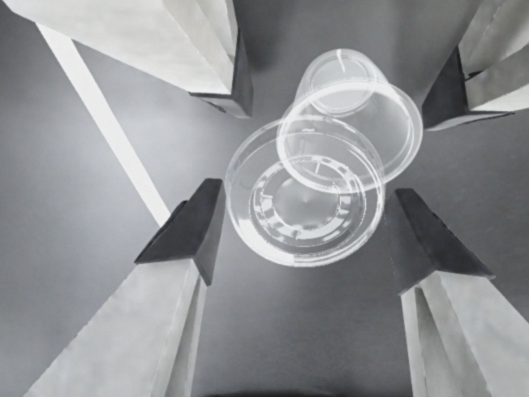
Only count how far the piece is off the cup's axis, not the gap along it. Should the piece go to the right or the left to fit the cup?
It should go to the right.
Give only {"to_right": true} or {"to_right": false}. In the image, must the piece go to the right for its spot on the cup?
{"to_right": true}
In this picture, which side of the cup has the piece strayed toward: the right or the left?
It has strayed toward the left.
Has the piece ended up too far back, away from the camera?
Yes
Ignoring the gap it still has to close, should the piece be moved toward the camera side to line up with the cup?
Yes
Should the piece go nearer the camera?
Yes
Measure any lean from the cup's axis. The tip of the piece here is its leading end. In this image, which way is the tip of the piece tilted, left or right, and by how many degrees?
Left, 4 degrees
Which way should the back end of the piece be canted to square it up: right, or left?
It should be canted left.
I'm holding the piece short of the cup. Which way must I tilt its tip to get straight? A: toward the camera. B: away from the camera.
A
